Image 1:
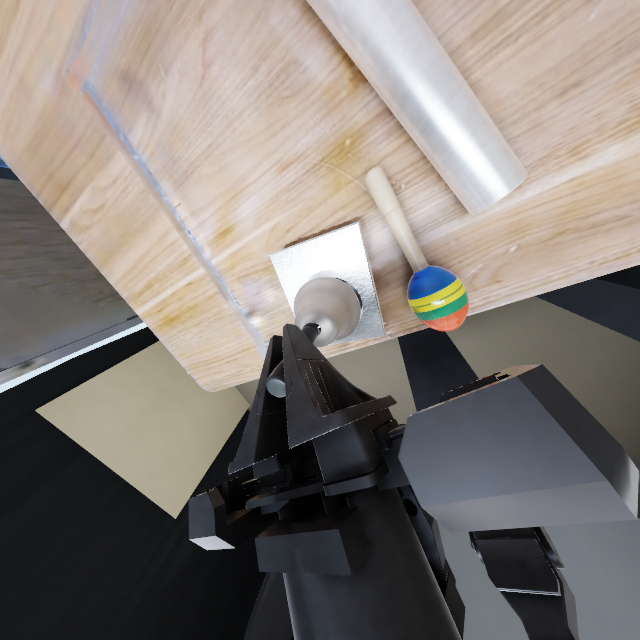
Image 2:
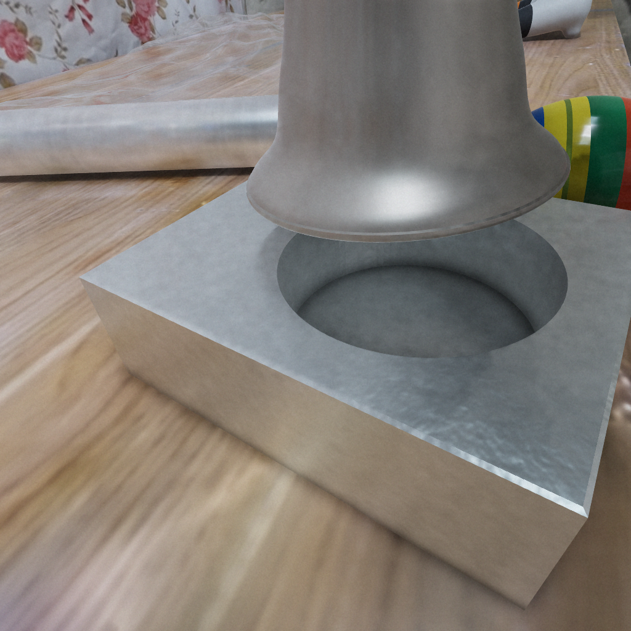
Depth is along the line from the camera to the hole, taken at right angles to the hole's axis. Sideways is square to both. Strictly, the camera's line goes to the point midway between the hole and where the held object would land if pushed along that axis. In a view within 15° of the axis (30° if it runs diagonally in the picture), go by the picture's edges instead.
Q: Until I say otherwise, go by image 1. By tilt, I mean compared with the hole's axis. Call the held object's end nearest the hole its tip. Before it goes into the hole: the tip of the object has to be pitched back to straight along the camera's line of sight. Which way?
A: Toward the lens

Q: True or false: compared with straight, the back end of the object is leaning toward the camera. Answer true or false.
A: true

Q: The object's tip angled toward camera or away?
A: away

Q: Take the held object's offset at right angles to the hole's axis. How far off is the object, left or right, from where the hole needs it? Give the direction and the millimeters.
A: 3.8 mm left

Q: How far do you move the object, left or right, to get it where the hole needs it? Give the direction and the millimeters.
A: 3.8 mm right

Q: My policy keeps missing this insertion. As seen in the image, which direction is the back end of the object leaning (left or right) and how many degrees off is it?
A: Left, 3 degrees

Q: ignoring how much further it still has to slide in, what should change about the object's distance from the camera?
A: make it farther

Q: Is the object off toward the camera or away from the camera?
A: toward the camera
